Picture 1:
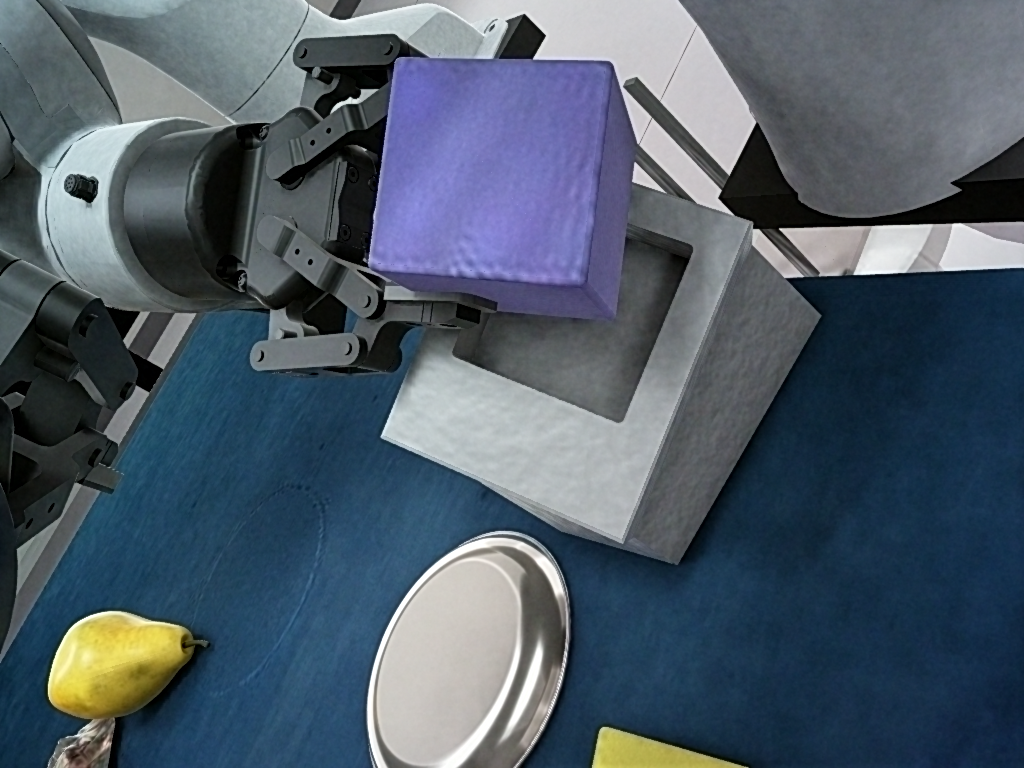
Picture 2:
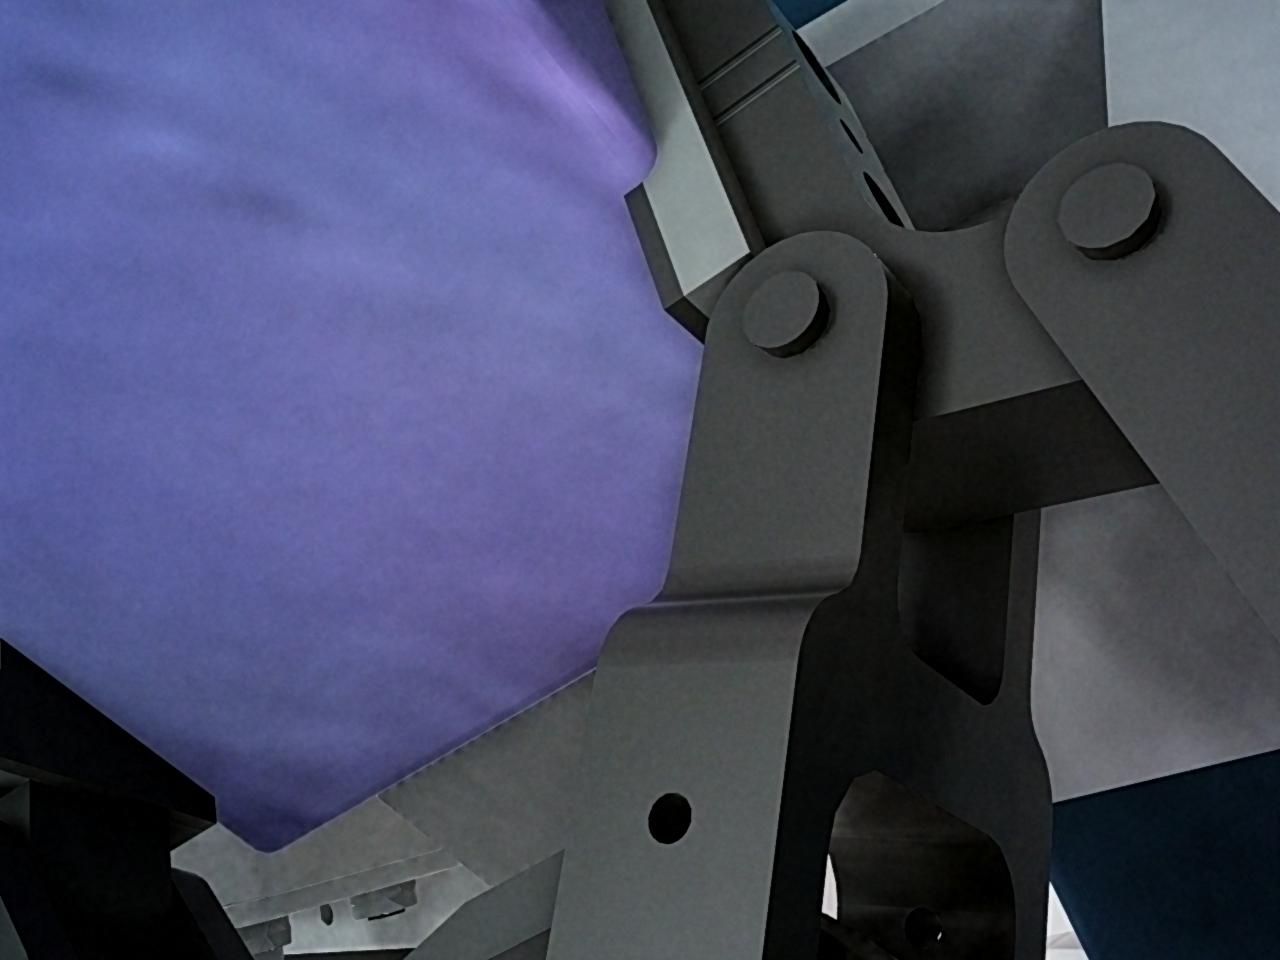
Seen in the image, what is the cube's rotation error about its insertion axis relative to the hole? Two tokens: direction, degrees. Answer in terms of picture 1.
anticlockwise 15

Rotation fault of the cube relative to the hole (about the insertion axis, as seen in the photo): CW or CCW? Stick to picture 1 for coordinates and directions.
CCW

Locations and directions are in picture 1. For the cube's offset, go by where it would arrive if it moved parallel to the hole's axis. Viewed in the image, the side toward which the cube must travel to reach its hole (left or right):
Right

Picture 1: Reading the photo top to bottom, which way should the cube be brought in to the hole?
Toward the bottom

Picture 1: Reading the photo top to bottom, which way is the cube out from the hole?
Toward the top

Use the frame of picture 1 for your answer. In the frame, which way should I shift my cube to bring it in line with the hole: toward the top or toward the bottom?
bottom
